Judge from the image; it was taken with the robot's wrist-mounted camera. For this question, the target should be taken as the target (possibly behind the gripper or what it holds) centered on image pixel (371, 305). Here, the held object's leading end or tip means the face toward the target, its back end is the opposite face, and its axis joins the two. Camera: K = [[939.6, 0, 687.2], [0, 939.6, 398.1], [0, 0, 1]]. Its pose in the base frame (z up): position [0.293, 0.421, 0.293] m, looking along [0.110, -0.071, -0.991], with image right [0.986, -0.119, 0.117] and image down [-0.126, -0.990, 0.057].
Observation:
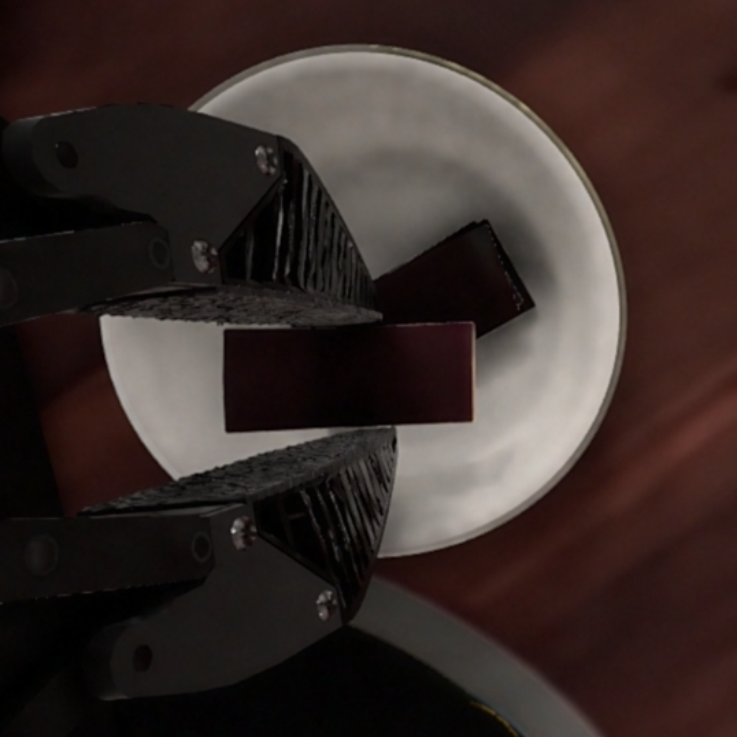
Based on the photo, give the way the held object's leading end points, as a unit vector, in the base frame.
[0.01, 0.00, -1.00]
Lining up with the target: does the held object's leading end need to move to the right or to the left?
right
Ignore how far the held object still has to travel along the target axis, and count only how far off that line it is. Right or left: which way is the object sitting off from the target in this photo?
left
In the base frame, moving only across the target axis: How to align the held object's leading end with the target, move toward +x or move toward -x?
+x
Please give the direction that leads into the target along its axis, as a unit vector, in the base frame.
[0.00, 0.00, -1.00]
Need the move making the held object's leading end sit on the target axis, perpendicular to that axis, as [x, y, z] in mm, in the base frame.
[5.4, 14.8, 0.0]
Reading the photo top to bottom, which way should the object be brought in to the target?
Toward the top
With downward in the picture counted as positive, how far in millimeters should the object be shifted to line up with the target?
-15 mm
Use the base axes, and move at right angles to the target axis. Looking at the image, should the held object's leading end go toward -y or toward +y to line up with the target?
+y
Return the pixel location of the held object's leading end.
(352, 377)
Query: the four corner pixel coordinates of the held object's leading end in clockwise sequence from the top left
(222, 328), (474, 322), (478, 423), (228, 433)
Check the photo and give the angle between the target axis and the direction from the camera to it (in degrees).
12 degrees
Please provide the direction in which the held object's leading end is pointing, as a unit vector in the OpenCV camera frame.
[-0.11, -0.06, 0.99]
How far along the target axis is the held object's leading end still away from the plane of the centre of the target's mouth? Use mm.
Hard to tell when looking along the axis: about 0 to 19 mm. A side view would help.
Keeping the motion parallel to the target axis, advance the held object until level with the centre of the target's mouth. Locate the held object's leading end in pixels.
(356, 376)
